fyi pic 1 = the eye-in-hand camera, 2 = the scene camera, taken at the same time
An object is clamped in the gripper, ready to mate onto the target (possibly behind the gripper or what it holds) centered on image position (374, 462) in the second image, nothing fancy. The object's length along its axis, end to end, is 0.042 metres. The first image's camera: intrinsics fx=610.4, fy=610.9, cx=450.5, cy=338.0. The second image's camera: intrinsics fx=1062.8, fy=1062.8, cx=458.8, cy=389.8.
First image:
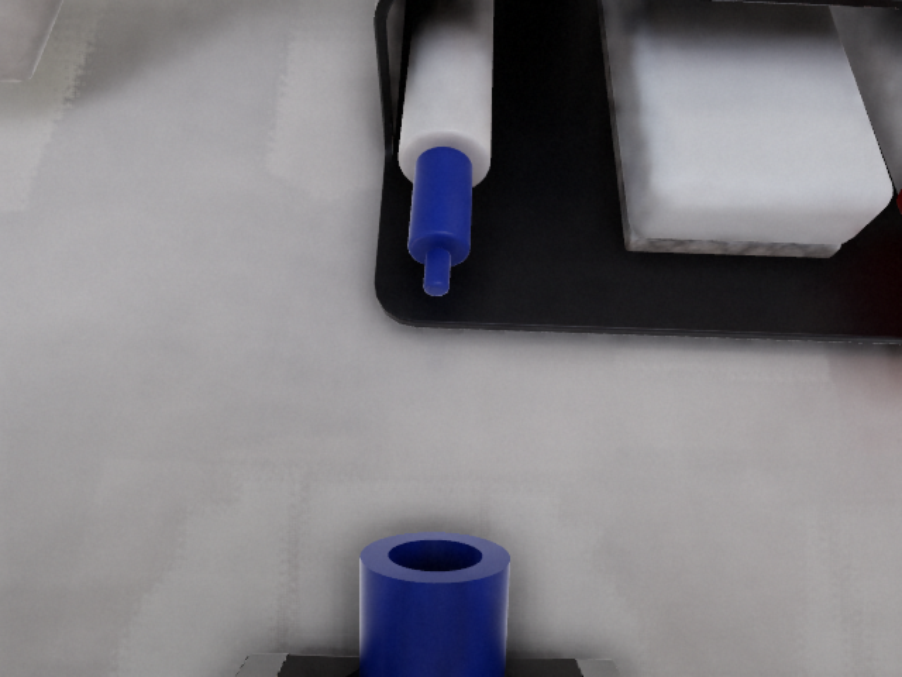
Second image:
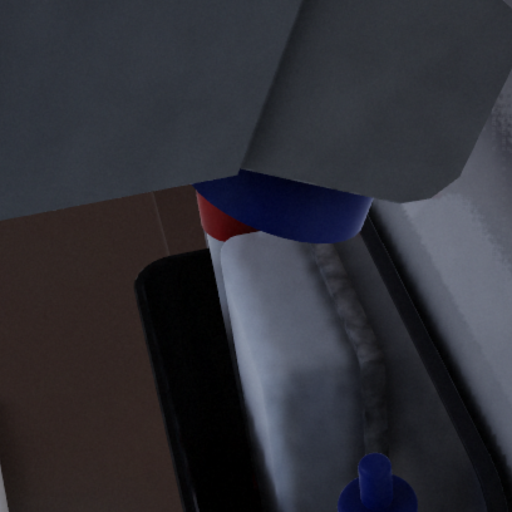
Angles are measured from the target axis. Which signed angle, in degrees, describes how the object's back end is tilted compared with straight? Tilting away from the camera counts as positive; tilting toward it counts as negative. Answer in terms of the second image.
+6°

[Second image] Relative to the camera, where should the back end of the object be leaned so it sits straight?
Toward the camera

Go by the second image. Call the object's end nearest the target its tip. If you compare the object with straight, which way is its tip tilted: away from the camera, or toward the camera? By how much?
Toward the camera, 6 degrees

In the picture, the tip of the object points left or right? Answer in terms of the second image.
left

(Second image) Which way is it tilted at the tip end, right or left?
left

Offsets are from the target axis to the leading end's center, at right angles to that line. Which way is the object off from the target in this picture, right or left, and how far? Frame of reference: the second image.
Left, 8.4 mm

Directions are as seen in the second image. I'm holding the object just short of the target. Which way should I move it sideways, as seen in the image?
Right.

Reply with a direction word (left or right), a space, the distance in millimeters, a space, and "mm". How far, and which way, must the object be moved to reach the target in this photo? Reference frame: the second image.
right 8.4 mm
